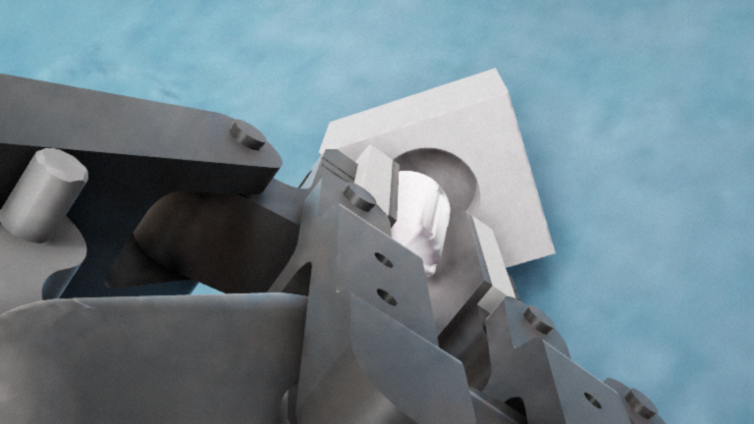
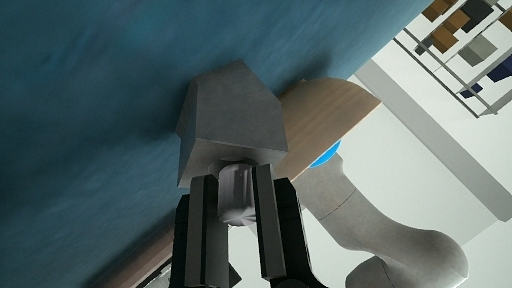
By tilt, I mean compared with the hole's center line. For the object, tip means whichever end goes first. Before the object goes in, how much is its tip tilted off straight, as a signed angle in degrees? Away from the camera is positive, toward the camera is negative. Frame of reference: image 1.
-9°

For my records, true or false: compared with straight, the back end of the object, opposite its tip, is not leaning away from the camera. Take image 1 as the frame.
False

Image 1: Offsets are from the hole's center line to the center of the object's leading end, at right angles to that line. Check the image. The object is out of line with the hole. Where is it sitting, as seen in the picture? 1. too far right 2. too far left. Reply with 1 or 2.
2

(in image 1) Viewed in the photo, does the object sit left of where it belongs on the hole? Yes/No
Yes

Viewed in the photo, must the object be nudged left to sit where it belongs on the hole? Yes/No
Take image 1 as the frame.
No

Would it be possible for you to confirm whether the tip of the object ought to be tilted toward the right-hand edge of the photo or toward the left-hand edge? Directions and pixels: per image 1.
It ought to be tilted toward the left-hand edge.

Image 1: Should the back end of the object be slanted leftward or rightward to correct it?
It should be slanted rightward.

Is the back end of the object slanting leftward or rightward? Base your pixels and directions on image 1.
It slants leftward.
